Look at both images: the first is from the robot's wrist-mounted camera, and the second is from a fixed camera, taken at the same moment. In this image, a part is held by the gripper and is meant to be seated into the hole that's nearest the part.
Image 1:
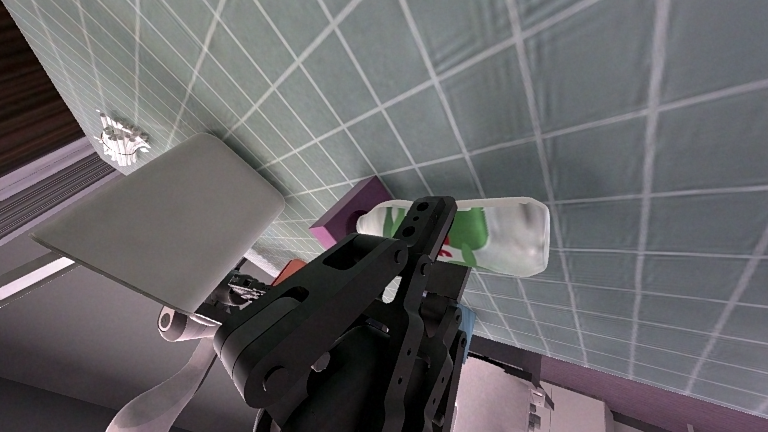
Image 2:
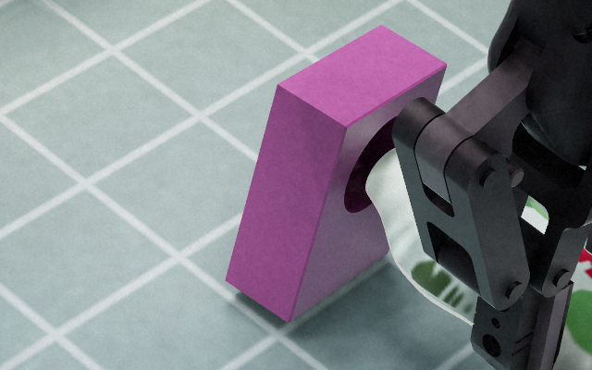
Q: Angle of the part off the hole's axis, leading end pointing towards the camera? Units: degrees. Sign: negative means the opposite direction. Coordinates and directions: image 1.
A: +6.6

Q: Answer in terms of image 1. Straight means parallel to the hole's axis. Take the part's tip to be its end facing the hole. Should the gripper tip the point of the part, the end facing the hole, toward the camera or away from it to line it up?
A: Away from it

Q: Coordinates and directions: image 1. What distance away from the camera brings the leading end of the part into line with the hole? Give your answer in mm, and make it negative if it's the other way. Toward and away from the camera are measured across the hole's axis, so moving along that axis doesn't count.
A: -1

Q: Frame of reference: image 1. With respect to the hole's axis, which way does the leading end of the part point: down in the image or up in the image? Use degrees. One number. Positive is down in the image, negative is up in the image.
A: -7.8

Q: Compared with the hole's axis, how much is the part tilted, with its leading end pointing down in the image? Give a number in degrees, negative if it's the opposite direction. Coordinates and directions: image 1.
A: -7.8

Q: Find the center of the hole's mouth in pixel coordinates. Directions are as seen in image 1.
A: [362, 229]

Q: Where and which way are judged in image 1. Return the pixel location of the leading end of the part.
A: [363, 225]

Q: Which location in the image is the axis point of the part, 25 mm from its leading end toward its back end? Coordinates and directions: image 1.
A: [388, 227]

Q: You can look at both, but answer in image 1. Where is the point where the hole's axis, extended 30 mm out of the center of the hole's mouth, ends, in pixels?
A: [388, 226]

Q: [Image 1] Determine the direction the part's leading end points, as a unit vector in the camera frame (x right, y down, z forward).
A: [-0.77, -0.02, 0.64]

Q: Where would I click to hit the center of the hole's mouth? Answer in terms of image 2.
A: [379, 163]

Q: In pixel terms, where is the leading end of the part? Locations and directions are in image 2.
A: [386, 169]

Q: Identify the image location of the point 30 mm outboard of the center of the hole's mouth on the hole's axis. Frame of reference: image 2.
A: [467, 218]

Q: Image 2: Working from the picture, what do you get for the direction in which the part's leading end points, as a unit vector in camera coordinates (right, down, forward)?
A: [-0.66, -0.57, 0.49]

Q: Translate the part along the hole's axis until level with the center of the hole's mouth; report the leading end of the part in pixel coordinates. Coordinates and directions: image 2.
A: [381, 166]

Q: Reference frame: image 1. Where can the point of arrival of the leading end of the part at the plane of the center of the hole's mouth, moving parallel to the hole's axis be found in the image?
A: [362, 225]

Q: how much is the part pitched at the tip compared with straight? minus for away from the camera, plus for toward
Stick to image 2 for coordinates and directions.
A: -7.7°

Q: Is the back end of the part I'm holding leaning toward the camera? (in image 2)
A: Yes.

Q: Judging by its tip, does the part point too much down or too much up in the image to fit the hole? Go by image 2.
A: up

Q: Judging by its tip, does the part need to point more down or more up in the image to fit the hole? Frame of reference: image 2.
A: down
